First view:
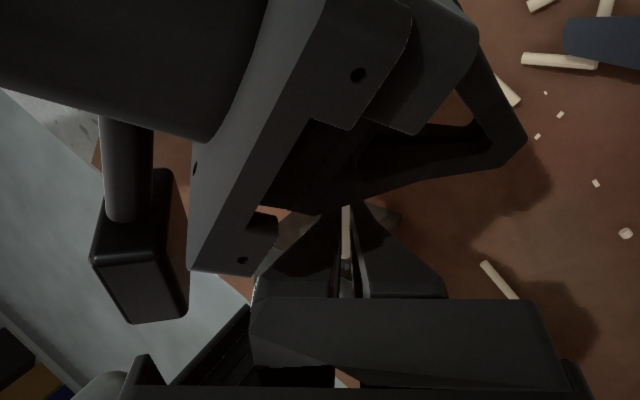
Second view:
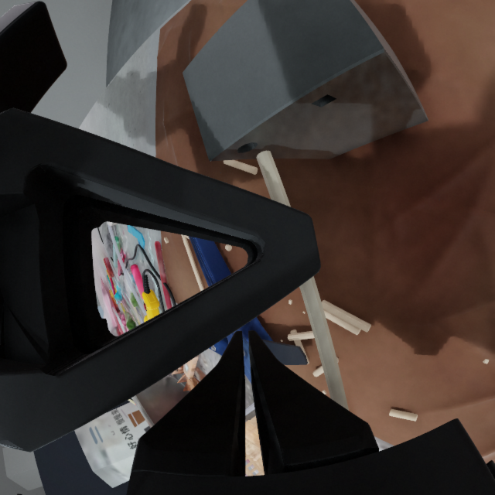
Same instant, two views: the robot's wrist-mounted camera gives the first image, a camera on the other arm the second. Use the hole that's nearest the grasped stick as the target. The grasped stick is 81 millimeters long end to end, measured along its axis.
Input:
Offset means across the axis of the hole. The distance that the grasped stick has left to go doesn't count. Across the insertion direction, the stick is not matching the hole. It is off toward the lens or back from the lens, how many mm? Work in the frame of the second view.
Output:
Back from the lens, 2 mm.
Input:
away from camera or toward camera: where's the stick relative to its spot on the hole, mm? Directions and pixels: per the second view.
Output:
away from camera, 2 mm
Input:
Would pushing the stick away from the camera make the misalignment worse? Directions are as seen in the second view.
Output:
Yes
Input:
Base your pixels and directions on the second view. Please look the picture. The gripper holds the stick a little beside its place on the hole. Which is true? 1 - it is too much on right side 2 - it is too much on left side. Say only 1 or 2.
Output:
1
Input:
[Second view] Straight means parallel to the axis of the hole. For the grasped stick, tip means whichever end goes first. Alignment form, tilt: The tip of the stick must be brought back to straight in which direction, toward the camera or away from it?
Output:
The tip must be brought back 8° toward the camera.
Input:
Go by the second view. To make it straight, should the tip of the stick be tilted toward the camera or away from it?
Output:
The tip should be tilted 8° toward the camera.
